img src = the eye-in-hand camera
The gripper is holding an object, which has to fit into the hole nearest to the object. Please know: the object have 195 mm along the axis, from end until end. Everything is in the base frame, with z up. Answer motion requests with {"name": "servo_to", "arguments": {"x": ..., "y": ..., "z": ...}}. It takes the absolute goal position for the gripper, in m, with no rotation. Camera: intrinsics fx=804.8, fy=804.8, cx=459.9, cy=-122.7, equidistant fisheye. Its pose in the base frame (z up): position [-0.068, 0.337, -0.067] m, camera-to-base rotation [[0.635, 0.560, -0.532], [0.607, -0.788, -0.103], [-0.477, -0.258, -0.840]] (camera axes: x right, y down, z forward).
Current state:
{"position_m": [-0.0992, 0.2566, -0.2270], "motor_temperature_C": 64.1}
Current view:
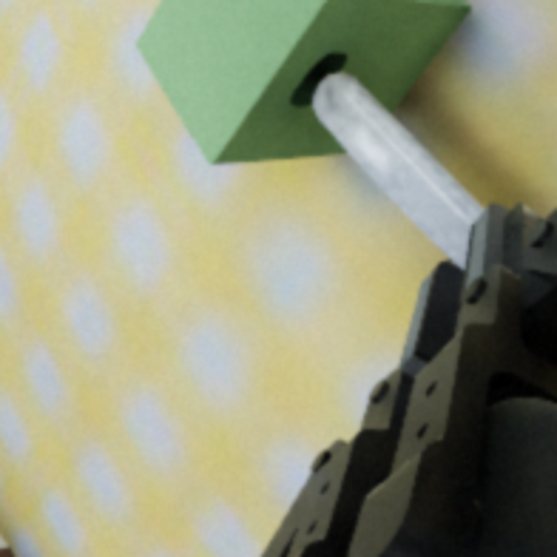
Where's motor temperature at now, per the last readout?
64.1 C
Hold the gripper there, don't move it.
{"name": "servo_to", "arguments": {"x": -0.0992, "y": 0.2566, "z": -0.2270}}
